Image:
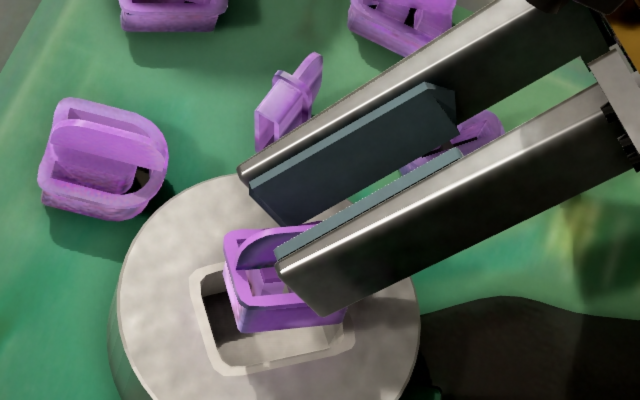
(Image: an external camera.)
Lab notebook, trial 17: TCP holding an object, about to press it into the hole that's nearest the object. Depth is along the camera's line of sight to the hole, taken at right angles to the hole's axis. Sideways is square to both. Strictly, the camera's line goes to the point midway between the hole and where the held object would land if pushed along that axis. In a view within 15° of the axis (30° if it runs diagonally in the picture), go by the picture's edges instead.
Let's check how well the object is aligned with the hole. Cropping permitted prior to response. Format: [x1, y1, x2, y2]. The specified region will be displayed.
[110, 130, 380, 400]
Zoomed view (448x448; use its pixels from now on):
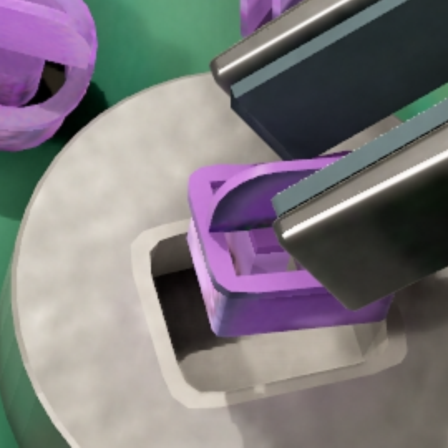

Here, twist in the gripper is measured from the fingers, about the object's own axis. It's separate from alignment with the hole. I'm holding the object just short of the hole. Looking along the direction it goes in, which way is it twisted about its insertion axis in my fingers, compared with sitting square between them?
Clockwise

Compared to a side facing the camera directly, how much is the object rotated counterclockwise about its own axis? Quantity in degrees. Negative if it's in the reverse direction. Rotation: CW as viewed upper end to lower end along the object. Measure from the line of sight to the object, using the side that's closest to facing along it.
27

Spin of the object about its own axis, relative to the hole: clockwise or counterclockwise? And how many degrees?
clockwise, 5°

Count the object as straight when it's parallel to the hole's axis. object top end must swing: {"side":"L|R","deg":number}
{"side":"R","deg":7}

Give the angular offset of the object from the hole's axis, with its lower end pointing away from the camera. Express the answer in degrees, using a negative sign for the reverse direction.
-12

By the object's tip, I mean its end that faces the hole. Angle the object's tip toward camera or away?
away

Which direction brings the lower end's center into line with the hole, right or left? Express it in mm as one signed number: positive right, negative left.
-1
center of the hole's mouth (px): [268, 296]
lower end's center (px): [286, 273]
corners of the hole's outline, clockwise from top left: [140, 238], [345, 197], [397, 355], [188, 400]
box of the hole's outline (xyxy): [140, 197, 397, 400]
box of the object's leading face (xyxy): [183, 211, 389, 338]
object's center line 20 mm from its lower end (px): [313, 178]
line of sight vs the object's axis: 39°
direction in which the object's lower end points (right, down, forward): [-0.19, 0.64, 0.74]
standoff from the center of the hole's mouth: 8 mm
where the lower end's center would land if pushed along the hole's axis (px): [274, 296]
